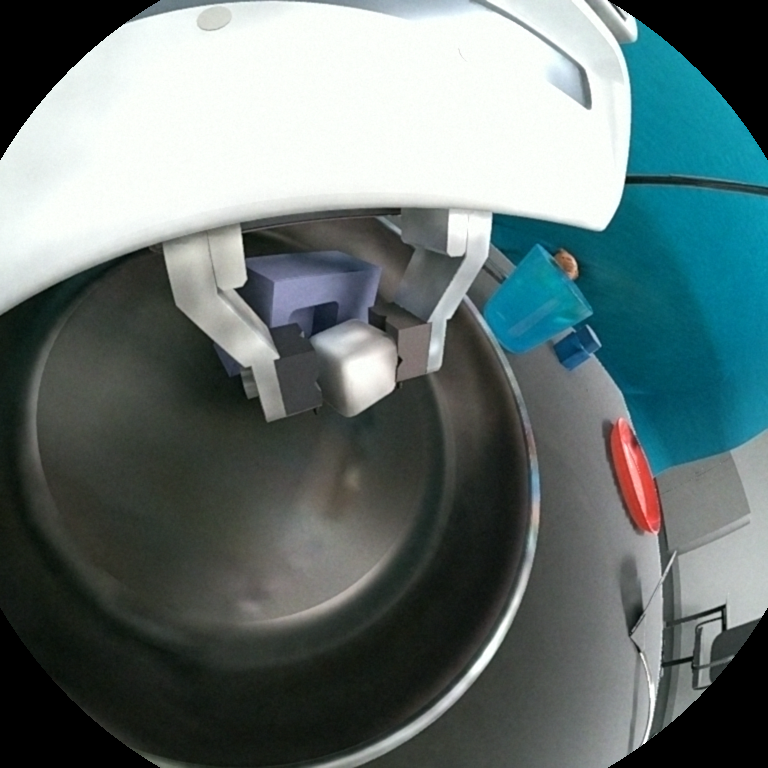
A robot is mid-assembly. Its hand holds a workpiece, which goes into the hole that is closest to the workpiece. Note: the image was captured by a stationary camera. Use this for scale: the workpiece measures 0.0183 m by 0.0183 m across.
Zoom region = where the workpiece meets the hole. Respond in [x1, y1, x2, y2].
[250, 280, 400, 430]
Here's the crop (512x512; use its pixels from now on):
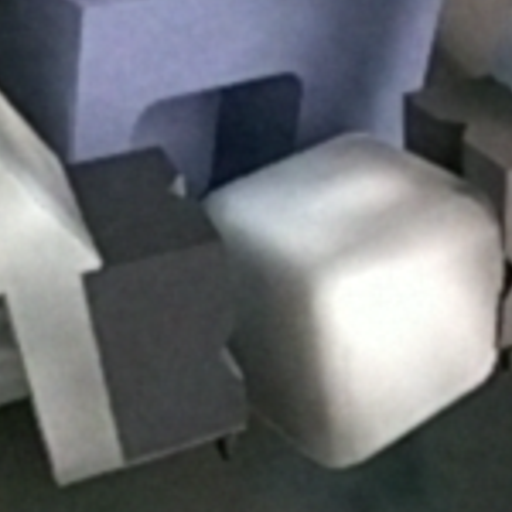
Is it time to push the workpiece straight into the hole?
Not yet. Swing the workpiece's back end 6.7 degrees farther from the camera, pivoting on its leading end. Roll it 10.3 degrees clockwise, as seen from its back end. Shift the workpiece 1.5 mm up in the image. Then guide it straight in.
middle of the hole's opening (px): [213, 184]
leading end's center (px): [274, 246]
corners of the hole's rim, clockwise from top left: [133, 104], [307, 66], [277, 247], [119, 307]
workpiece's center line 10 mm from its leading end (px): [354, 298]
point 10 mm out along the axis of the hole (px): [290, 234]
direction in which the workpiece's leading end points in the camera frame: [-0.72, -0.46, 0.52]
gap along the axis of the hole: 9.0 mm
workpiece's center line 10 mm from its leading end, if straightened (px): [360, 304]
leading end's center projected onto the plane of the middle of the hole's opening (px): [205, 200]
